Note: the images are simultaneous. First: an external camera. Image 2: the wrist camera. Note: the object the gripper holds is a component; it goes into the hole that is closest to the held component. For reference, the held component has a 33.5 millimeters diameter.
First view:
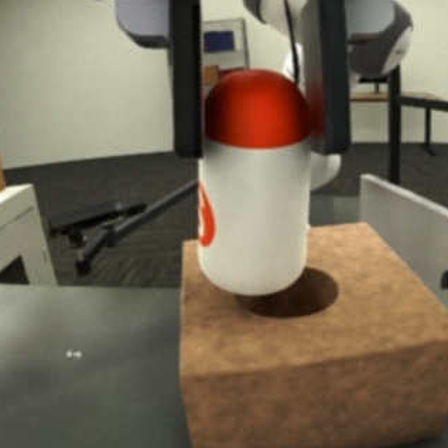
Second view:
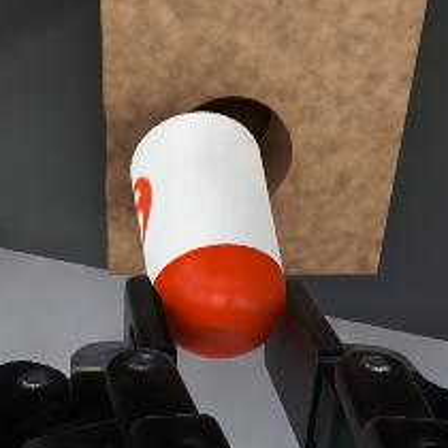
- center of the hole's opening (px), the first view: (285, 289)
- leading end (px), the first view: (251, 262)
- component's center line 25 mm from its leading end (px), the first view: (254, 194)
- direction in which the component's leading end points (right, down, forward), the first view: [0.03, 0.77, 0.64]
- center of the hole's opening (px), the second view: (228, 157)
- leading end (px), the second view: (194, 161)
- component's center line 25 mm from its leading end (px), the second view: (205, 225)
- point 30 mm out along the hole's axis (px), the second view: (242, 205)
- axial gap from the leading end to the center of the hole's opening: 9 mm
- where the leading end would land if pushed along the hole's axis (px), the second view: (191, 148)
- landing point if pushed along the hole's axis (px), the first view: (253, 288)
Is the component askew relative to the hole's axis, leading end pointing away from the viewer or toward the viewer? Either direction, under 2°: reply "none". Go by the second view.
toward
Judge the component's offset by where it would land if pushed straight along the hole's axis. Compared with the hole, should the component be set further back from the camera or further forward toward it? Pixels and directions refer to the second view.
Further back
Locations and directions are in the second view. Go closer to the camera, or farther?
Farther.
